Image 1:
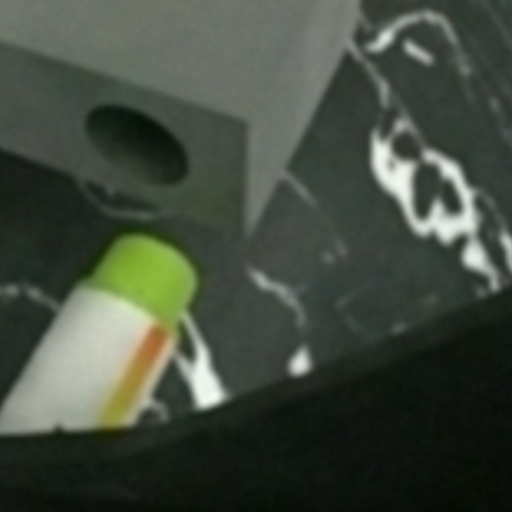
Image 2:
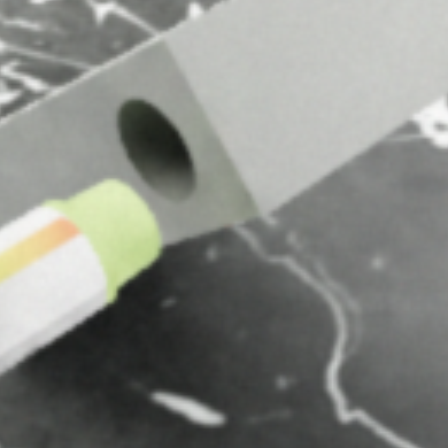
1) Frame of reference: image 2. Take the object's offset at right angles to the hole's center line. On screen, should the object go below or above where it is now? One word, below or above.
above
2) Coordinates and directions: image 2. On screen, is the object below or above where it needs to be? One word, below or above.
below
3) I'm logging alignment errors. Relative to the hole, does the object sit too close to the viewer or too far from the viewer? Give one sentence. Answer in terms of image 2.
It sits too close to the viewer.
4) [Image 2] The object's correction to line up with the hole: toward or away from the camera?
Away
